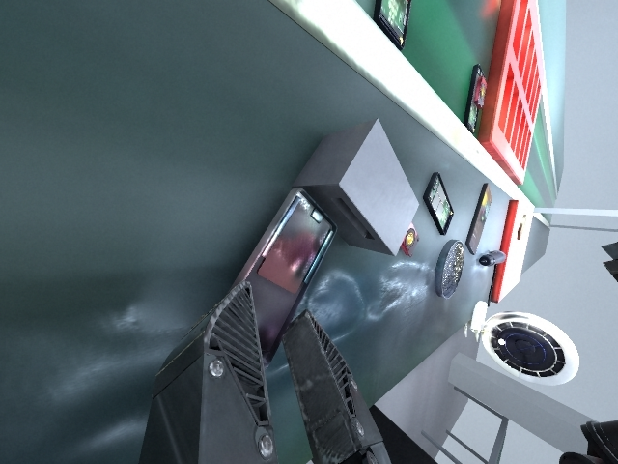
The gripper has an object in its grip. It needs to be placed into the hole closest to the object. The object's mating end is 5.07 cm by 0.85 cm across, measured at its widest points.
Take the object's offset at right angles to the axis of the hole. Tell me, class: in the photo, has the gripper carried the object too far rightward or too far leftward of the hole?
It has carried it too far leftward.
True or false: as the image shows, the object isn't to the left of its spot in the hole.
False
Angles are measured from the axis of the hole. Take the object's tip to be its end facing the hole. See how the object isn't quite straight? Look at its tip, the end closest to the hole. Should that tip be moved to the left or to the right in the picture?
Right
